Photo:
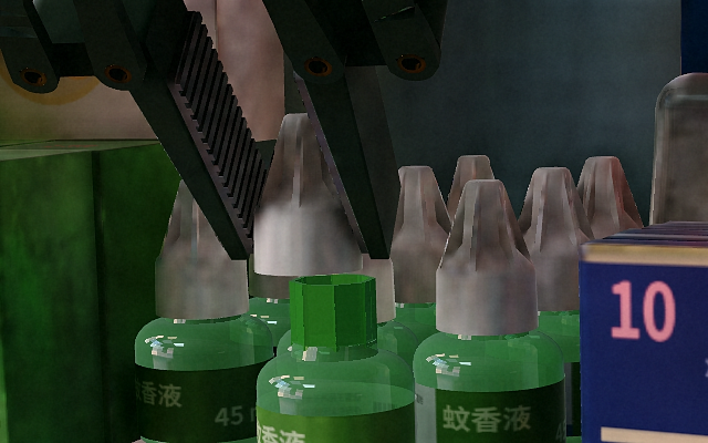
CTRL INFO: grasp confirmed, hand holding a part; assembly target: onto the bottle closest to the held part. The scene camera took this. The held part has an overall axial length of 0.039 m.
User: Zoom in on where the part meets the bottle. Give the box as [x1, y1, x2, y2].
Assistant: [190, 40, 460, 310]
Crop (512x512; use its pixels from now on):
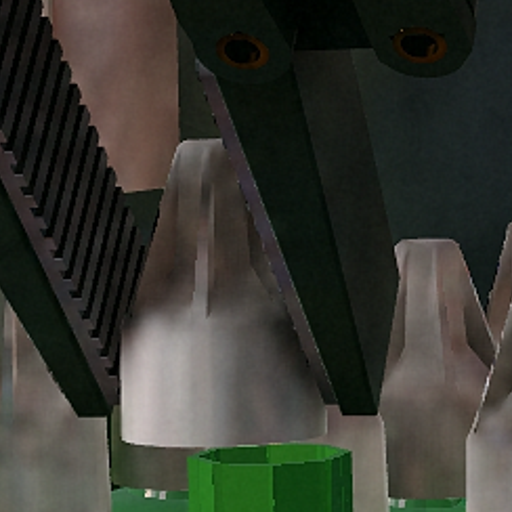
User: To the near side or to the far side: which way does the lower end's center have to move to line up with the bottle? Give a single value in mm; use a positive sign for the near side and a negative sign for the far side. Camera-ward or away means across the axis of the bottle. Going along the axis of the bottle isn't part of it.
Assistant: -1.7
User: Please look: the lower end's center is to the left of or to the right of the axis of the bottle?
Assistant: left
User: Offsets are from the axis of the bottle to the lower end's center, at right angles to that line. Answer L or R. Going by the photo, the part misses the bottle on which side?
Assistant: L
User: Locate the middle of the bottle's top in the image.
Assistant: (269, 454)
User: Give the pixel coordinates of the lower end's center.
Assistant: (224, 437)
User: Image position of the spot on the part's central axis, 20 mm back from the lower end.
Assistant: (219, 285)
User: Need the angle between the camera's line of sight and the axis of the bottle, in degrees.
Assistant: 82
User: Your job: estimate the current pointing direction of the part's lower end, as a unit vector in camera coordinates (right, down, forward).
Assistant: [0.03, 1.00, 0.08]
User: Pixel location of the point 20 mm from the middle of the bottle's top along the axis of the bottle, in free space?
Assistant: (264, 303)
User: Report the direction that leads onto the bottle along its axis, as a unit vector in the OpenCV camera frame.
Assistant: [0.03, 0.99, 0.10]
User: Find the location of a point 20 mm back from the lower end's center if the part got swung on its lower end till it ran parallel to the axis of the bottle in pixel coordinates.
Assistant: (219, 286)
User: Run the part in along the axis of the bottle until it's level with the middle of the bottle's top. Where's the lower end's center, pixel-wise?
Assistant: (225, 457)
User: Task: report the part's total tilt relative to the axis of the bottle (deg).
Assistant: 2
